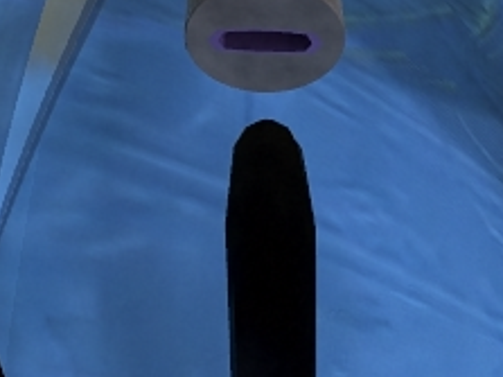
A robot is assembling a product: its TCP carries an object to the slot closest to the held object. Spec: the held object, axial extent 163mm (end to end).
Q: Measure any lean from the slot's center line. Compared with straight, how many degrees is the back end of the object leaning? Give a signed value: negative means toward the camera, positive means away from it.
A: +4°

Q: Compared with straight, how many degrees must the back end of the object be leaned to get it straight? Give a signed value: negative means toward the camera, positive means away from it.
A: -4°

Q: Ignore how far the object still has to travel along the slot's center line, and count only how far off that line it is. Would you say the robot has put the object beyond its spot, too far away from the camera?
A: Yes

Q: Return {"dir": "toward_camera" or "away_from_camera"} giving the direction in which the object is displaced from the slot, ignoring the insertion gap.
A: {"dir": "away_from_camera"}

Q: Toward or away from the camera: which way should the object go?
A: Toward the camera
